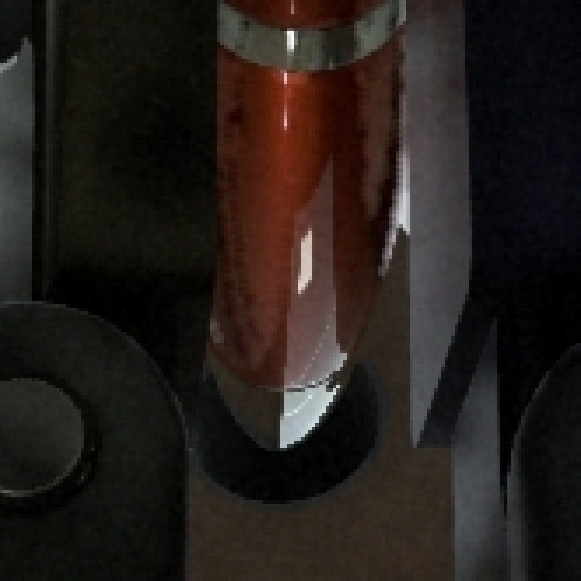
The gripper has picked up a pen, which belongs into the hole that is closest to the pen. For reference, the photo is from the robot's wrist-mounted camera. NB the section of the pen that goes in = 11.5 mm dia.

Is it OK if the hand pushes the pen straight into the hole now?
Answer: No. Swing the pen's back end 6 degrees left and 9 degrees away from the camera, pivoting on its leading end. Shift the pen 2.5 mm away from the camera. Then slide it straight in.

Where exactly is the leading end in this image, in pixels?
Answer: (278, 426)

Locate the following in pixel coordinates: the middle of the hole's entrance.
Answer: (284, 418)

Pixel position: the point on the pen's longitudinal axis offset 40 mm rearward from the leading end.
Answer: (289, 106)

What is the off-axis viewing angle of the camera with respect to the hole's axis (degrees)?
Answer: 34 degrees

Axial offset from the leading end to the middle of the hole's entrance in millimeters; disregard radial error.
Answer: 3.1 mm

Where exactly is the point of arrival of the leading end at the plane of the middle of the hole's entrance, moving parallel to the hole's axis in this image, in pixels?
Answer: (284, 452)
